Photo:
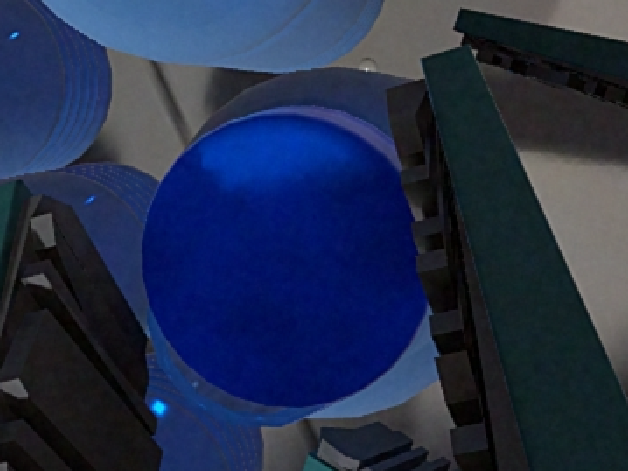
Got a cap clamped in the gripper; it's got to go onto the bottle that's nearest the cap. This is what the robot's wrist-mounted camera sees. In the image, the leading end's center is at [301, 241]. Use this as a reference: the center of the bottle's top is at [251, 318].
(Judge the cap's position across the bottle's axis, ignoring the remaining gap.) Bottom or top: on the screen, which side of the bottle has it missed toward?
top
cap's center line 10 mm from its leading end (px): [285, 257]
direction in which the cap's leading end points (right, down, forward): [0.25, -0.01, 0.97]
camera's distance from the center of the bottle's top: 11.2 cm
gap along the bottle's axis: 1.9 mm
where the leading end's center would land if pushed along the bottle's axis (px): [304, 239]
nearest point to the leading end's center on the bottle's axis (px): [247, 322]
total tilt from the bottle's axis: 0°
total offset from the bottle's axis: 10.7 mm
